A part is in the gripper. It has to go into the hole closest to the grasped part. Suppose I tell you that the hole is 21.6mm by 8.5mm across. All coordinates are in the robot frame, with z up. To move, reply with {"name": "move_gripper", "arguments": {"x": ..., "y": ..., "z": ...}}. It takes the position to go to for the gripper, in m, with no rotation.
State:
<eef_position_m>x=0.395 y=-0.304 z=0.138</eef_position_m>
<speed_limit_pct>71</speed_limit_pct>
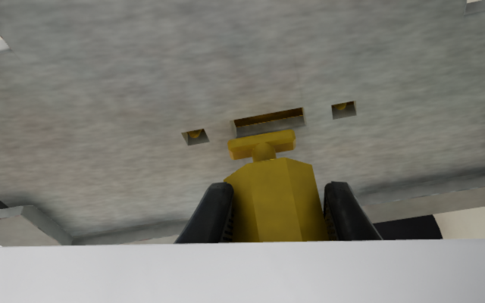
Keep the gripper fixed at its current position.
{"name": "move_gripper", "arguments": {"x": 0.395, "y": -0.304, "z": 0.138}}
